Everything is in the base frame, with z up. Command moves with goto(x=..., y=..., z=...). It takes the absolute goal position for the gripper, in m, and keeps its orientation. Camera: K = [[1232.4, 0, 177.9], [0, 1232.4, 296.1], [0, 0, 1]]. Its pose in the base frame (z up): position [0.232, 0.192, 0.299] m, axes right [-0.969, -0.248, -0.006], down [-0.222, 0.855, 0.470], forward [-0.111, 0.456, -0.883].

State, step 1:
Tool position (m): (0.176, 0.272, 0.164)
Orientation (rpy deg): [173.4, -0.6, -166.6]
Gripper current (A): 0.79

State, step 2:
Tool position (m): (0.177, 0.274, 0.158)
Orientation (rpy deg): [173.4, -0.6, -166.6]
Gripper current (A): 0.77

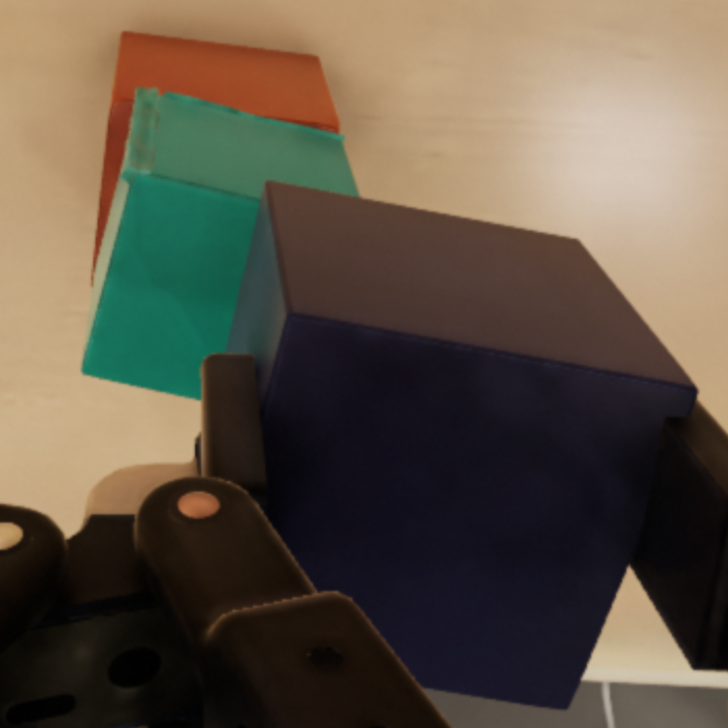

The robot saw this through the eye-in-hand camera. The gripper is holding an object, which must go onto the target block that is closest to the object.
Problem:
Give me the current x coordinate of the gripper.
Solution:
0.177 m
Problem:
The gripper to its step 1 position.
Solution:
goto(x=0.176, y=0.272, z=0.164)
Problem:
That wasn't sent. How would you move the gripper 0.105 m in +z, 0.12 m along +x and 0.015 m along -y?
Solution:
goto(x=0.297, y=0.259, z=0.263)
